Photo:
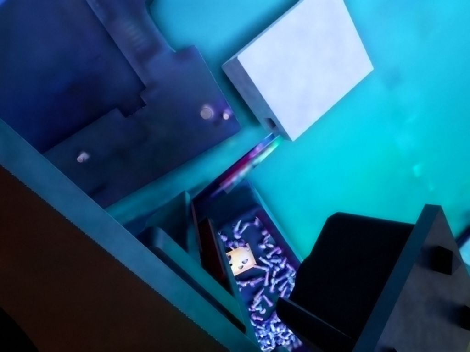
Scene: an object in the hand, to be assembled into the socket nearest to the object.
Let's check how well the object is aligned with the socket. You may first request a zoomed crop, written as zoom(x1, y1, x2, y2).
zoom(220, 100, 320, 200)
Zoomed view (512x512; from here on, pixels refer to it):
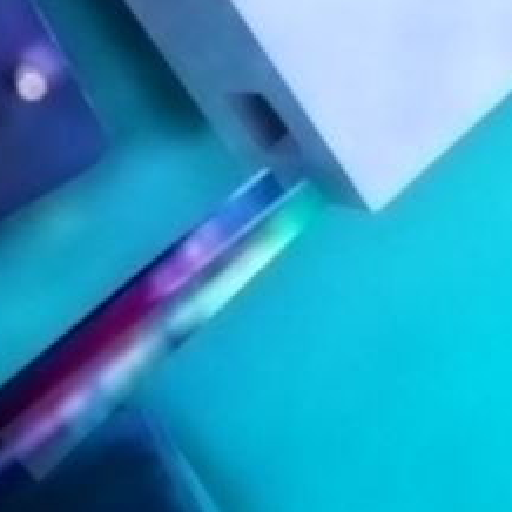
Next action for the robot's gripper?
Turn the object 6° counterclockwise, as seen from its back end. Shift the object 6 mm up in the image and 1 mm towards the camera. Then guide it straight in.
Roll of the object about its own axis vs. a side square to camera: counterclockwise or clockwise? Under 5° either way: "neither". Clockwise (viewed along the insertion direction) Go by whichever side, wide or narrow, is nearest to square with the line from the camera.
Clockwise
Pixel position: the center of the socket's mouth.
(262, 124)
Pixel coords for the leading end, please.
(295, 185)
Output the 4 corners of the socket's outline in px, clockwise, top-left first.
(219, 91), (264, 93), (308, 158), (261, 152)
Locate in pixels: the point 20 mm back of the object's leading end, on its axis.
(142, 325)
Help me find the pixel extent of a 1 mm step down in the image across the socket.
10.6
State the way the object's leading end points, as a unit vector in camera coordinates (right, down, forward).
[0.73, -0.67, 0.11]
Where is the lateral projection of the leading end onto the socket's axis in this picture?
(254, 131)
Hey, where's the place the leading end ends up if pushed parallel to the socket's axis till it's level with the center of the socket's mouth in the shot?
(303, 178)
